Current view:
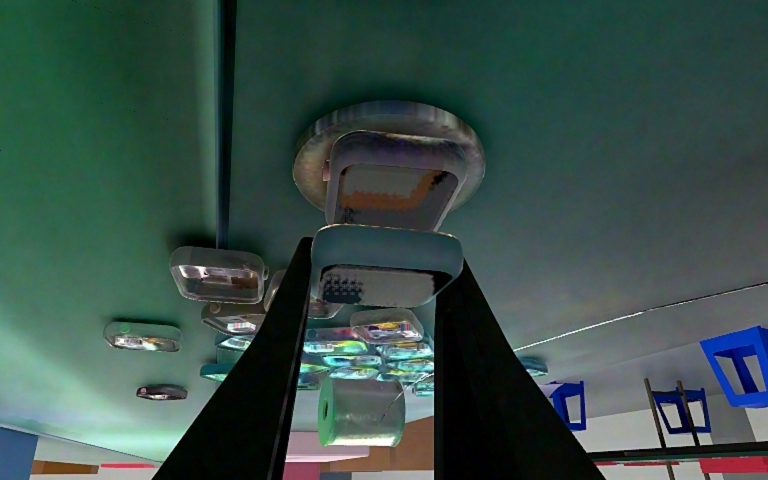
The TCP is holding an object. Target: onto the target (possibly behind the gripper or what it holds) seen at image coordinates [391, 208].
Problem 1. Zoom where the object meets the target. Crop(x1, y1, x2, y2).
crop(240, 100, 490, 350)
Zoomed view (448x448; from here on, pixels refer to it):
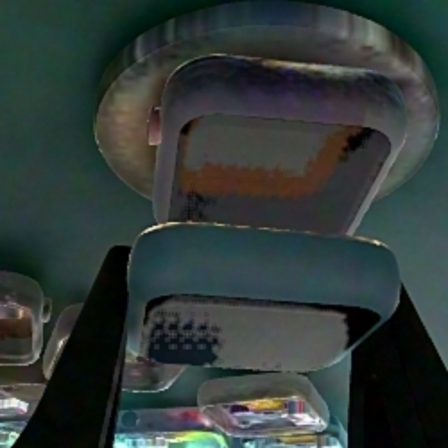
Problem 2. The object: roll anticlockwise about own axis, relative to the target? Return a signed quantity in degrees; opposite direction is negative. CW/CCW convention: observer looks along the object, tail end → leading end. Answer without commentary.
-1
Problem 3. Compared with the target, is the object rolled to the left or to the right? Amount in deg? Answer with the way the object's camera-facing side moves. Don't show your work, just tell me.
Right, 1 degree
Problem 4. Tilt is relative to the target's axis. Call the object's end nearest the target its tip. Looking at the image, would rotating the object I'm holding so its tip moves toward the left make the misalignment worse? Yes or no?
No
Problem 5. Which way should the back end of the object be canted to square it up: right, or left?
It should be canted right.
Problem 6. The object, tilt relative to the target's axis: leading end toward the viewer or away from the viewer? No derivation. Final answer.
Toward
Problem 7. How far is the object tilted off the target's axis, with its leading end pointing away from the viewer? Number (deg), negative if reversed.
-6
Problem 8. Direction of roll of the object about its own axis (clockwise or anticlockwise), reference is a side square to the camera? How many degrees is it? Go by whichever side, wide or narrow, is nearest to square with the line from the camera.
Clockwise, 9 degrees
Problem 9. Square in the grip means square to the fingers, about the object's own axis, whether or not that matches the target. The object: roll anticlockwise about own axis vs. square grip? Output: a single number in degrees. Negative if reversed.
-1
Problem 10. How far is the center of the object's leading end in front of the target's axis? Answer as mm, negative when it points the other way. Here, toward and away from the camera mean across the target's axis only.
-0.2
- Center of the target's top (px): (270, 194)
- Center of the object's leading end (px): (250, 281)
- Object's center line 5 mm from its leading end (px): (249, 312)
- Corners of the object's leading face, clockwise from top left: (134, 214), (415, 239), (331, 327), (126, 313)
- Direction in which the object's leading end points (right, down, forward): [0.02, -0.93, 0.36]
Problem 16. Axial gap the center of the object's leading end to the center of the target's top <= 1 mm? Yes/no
No
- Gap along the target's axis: 15.3 mm
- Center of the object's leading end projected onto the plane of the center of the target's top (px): (250, 195)
